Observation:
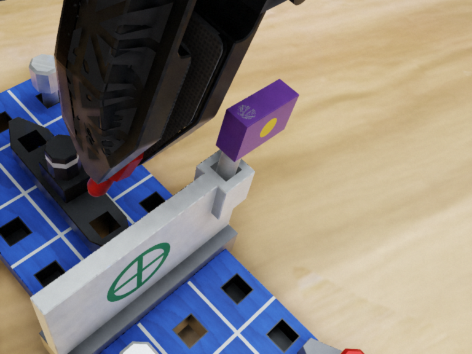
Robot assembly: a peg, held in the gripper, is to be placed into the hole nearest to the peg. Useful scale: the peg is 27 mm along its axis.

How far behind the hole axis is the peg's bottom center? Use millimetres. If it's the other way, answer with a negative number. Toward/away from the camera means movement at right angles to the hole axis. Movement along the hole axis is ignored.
1
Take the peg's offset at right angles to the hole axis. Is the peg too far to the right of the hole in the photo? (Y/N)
N
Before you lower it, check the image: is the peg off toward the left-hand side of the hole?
Yes
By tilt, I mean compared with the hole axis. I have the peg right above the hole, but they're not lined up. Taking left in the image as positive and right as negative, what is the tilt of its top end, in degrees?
-21°
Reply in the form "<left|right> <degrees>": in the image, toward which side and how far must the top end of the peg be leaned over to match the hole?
left 21
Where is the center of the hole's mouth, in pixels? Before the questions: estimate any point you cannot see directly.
(104, 224)
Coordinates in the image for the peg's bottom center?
(94, 191)
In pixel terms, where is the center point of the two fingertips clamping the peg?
(115, 168)
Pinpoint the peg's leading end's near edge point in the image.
(94, 198)
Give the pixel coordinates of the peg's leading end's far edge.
(93, 184)
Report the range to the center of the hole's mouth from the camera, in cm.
18.7 cm
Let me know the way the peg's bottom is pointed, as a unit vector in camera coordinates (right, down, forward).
[-0.51, 0.51, 0.69]
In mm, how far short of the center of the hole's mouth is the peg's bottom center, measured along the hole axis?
20 mm
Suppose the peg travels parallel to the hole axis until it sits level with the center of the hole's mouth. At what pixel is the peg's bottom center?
(97, 223)
